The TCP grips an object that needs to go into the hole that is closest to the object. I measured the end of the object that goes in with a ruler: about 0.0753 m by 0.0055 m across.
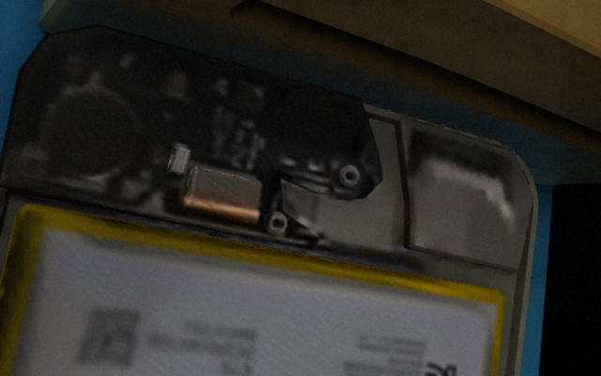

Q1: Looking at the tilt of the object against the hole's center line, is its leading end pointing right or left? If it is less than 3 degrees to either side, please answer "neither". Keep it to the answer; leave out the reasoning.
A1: neither

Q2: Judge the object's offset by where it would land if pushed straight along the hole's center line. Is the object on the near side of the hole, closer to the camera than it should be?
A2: Yes

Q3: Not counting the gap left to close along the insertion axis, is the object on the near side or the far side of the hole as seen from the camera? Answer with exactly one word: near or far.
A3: near

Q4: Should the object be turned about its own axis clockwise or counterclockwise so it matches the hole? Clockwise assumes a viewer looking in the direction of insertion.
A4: Clockwise

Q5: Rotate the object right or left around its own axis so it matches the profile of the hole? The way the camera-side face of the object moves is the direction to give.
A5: Right

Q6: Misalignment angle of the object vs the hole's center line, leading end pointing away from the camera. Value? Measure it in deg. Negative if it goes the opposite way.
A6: +0.9

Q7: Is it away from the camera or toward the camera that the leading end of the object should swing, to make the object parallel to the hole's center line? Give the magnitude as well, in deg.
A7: Toward, 0.9 degrees

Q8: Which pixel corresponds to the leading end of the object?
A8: (324, 91)

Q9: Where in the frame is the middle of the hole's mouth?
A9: (487, 99)

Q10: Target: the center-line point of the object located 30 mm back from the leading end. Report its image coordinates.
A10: (286, 309)

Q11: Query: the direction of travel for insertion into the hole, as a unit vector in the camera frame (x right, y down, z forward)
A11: [0.16, -0.98, 0.13]

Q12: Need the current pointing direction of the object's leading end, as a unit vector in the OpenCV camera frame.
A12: [0.17, -0.97, 0.14]

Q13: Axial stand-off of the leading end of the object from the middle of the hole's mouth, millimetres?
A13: 2.9 mm

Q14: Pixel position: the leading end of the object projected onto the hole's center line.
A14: (484, 120)

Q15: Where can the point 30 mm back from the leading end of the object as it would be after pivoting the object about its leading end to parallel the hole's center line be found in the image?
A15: (290, 310)

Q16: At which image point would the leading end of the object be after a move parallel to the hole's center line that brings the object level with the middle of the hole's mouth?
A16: (327, 70)
